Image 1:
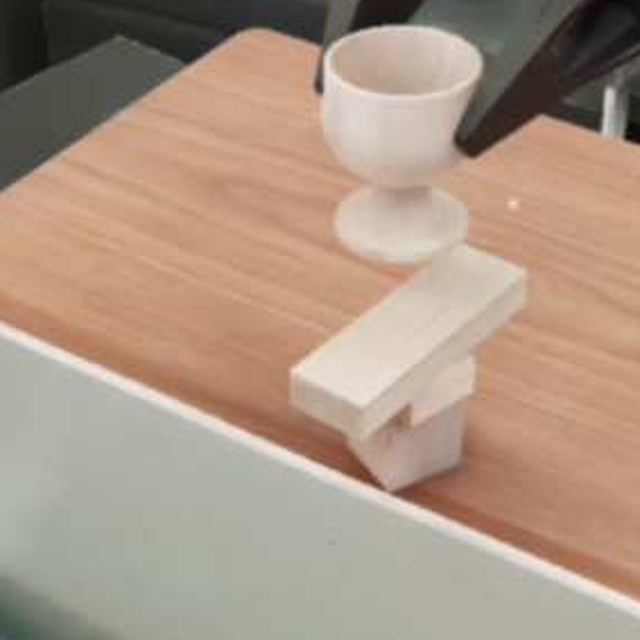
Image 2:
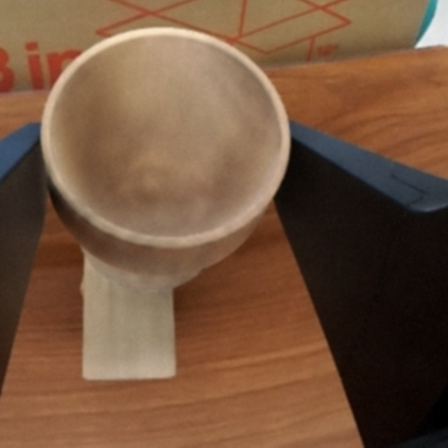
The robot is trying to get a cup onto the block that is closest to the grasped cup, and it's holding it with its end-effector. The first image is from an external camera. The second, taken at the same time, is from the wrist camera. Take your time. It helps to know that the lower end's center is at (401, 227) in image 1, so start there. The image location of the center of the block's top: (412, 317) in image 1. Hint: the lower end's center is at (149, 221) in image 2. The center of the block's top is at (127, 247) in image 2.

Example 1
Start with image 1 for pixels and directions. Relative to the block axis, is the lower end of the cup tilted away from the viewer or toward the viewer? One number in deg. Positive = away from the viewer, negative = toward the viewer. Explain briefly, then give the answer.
If it were straight, the cup would be seen about 56° from end-on
It's seen about 57° from end-on
Its top leans 57 - 56 = 1° away from the viewer, so its lower end points toward the viewer
So: -1
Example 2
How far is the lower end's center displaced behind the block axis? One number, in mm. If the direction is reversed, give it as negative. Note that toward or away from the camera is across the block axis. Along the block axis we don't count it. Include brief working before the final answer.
Image 1: lower end at (401, 227), block at (412, 317)
Image 2: lower end at (149, 221), block at (127, 247)
Let g be the gap along the axis, d the offset away from image 1's camera, and s the offset to the right in image 1
s ≈ -3.9 mm
In image 1 it looks 28.1 mm out along the axis: 0.8 g + 0.6 d = 28.1
In image 2 it looks 7.6 mm out along the axis: 0.27 g - 0.75 d - 0.61 s = 7.6
Solving: g = 31.8 mm, d = 4.5 mm
So: 4.5
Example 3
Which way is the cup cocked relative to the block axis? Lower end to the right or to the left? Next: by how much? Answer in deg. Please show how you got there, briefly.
Lower end at (401, 227)
50 mm back along its center line: (403, 82)
If it were straight, that would be at (403, 84)
The difference has a component of 0.6 px to the right
At about 3.42 px/mm, that's 0.6 / 3.42 = 0.2 mm
Its top leans asin(0.2 / 50) = 0° that way
So: 0 degrees
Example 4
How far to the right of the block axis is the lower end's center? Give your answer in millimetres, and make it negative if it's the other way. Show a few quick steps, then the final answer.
Lower end at (401, 227), block at (412, 317)
Gap along the axis ≈ 31.7 mm
Pushed straight on, it lands at (400, 309)
Its miss has a component of 12.2 px to the left
Scale that way ≈ 3.1 px/mm
Offset = 12.2 / 3.1 = 3.9 mm
So: -3.9
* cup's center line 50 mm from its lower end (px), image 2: (163, 142)
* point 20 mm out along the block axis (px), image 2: (127, 229)
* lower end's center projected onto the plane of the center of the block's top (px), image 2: (145, 250)
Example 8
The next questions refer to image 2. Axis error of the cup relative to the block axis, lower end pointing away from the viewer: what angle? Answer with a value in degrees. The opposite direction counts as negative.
1
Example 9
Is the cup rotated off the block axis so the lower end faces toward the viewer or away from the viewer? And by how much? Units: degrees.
away, 1 degree
